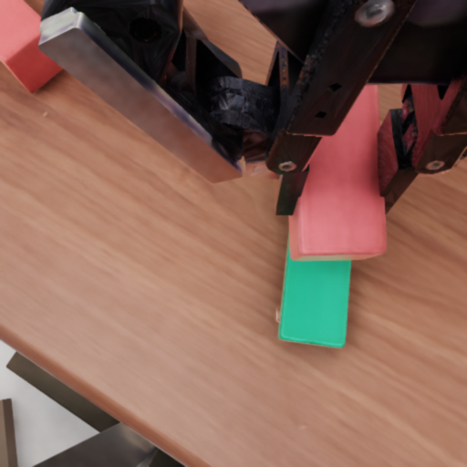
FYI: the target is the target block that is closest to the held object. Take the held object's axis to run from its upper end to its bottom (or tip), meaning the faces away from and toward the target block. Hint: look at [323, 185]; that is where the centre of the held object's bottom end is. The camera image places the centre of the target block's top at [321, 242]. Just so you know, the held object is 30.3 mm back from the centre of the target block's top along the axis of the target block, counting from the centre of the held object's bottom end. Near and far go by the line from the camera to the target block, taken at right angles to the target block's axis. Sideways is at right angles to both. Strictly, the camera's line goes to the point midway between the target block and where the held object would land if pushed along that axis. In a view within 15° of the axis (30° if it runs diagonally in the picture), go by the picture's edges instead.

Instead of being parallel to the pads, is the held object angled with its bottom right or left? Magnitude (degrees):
0°

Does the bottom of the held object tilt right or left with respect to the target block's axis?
Left

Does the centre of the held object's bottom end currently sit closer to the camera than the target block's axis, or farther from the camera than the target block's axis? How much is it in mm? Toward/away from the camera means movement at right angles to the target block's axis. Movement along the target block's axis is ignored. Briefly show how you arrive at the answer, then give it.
Bottom at [323, 185], target block at [321, 242]
Gap along the axis ≈ 30.3 mm
Pushed straight on, it lands at [314, 209]
Its miss has a component of 26.5 px farther from the camera
Scale that way ≈ 2.08 px/mm
Offset = 26.5 / 2.08 = 12.7 mm
Answer: 12.7 mm farther

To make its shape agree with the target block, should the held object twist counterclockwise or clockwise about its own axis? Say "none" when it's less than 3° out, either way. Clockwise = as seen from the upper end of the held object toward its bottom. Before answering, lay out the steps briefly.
Across its bottom, its midline runs from [287, 186] to [359, 185]
Matched to the target block, that would run from [287, 181] to [359, 190]
So it's rolled about 8° counterclockwise
Answer: Clockwise

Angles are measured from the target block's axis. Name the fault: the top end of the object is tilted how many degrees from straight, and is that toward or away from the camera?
7 degrees toward the camera

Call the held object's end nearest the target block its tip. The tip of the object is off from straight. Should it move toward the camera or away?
toward

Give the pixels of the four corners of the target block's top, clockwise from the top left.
[298, 148], [359, 154], [346, 348], [278, 339]

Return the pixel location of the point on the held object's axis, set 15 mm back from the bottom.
[331, 176]

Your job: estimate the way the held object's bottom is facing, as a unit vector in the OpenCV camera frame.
[0.02, 0.13, 0.99]
